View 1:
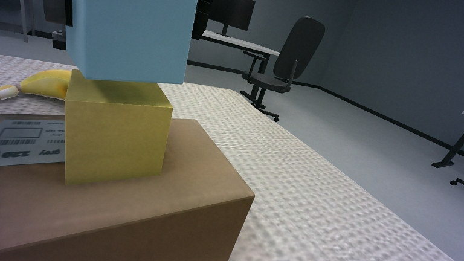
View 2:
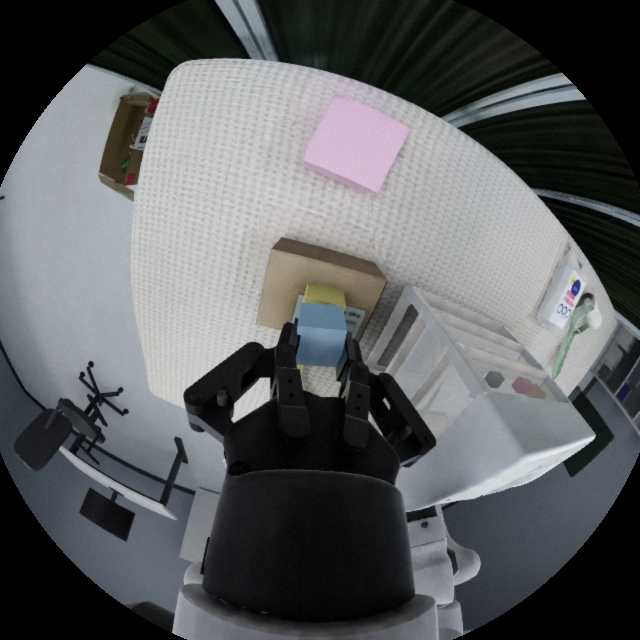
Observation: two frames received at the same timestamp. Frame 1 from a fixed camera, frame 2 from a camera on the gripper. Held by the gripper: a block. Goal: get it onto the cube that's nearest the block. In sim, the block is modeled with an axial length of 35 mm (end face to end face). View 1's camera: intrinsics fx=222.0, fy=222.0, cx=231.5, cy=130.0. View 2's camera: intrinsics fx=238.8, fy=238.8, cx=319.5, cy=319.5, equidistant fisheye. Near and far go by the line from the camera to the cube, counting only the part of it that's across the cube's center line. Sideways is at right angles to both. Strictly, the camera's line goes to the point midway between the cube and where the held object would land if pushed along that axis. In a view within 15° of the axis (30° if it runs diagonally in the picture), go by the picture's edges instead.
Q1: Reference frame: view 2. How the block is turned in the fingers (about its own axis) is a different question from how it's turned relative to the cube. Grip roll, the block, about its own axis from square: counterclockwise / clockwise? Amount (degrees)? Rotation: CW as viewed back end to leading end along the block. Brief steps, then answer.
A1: Across its leading end, its midline runs from (299, 320) to (339, 323)
Square in the fingers, that would run from (300, 317) to (339, 326)
So it's rolled about 11° counterclockwise
Answer: Counterclockwise, 11 deg
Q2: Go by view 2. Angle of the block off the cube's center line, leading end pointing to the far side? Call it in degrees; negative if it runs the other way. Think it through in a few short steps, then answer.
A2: Leading end at (319, 322)
30 mm back along its center line: (319, 344)
If it were straight, that would be at (319, 343)
The difference has a component of 0.8 px to the far side
At about 1.12 px/mm, that's 0.8 / 1.12 = 0.7 mm
Its back end leans asin(0.7 / 30) = 1° that way, so its leading end points to the near side
Answer: -1
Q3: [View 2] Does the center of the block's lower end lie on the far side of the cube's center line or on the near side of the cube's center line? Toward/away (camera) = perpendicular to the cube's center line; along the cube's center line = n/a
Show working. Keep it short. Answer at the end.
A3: View 2: leading end at (319, 322), cube at (320, 319)
View 1: leading end at (125, 68), cube at (120, 87)
Let g be the gap along the axis, d the offset away from view 2's camera, and s the offset to the right in view 2
s ≈ -0.3 mm
In view 2 it looks 2.3 mm out along the axis: 0.5 g + 0.86 d = 2.3
In view 1 it looks 7.4 mm out along the axis: 0.94 g + 0.3 d - 0.13 s = 7.4
Solving: g = 8.6 mm, d = -2.3 mm
Answer: Near side
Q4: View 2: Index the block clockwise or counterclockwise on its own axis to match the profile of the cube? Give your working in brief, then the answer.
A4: Across its leading end, its midline runs from (299, 320) to (339, 323)
Matched to the cube, that would run from (300, 317) to (339, 326)
So it's rolled about 11° counterclockwise
Answer: Clockwise
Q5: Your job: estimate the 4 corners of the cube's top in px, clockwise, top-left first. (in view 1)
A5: (71, 68), (155, 79), (174, 107), (64, 99)
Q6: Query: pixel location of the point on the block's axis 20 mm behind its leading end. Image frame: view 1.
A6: (128, 13)
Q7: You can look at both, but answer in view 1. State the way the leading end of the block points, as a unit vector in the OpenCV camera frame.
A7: [-0.25, 0.88, 0.40]
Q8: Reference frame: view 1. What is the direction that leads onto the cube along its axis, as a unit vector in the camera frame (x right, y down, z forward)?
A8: [-0.27, 0.87, 0.41]
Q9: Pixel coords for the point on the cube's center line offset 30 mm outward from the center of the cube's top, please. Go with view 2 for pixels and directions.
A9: (320, 339)
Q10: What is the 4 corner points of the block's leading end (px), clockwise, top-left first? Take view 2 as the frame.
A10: (300, 302), (342, 305), (337, 340), (298, 337)
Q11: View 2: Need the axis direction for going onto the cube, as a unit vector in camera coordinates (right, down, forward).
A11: [0.00, -0.50, 0.86]
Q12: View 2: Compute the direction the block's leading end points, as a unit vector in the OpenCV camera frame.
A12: [0.00, -0.52, 0.85]
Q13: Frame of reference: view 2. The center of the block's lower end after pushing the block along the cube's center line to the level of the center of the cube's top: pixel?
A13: (319, 317)
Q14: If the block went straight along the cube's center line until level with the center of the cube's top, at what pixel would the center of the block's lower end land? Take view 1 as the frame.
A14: (123, 89)
